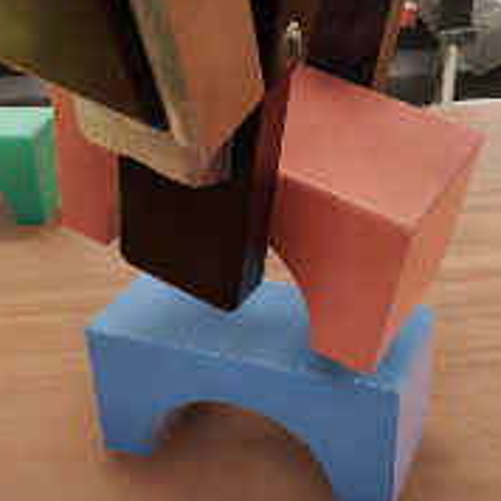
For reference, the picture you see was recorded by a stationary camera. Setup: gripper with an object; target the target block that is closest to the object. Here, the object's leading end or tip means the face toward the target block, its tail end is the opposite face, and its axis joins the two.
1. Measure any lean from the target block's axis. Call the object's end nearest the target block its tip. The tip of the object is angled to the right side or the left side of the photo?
It is angled to the left side.

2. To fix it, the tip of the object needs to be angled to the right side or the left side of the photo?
It needs to be angled to the right side.

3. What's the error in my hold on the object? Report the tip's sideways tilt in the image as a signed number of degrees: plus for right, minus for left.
-8°

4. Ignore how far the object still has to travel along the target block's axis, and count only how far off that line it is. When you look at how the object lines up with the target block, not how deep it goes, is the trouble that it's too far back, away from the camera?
No

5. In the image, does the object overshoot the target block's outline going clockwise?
Yes.

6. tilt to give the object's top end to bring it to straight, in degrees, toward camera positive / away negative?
-14°

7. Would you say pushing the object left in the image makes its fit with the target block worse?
Yes
